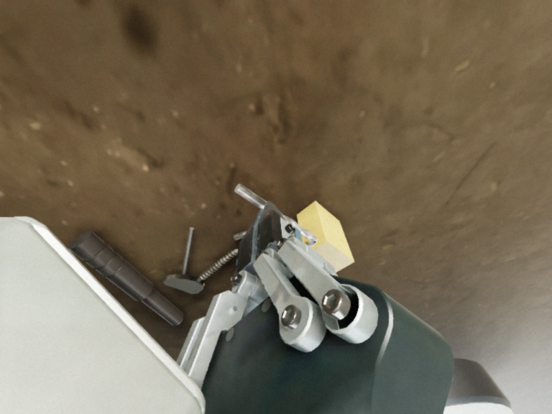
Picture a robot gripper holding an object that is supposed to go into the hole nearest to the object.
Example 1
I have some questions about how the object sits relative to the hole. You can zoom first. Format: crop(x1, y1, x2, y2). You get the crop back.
crop(260, 170, 360, 270)
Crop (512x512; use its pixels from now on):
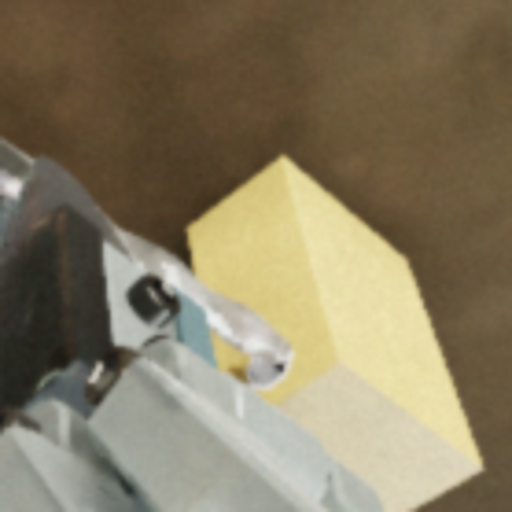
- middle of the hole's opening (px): (269, 364)
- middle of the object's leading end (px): (276, 351)
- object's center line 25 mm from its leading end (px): (156, 271)
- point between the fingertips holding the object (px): (40, 177)
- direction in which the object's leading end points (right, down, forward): [0.73, 0.50, 0.47]
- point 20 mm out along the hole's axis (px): (178, 299)
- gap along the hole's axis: 2 mm
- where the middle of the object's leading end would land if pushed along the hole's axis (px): (284, 357)
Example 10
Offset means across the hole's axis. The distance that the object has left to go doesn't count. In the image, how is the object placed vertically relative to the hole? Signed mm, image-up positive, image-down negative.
+2 mm
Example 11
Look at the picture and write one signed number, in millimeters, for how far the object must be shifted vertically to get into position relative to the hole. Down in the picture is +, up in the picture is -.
+2 mm
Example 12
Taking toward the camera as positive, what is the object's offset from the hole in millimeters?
2 mm
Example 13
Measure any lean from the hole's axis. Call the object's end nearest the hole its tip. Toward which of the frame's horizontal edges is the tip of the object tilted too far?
Toward the top edge
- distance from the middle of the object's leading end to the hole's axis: 3 mm
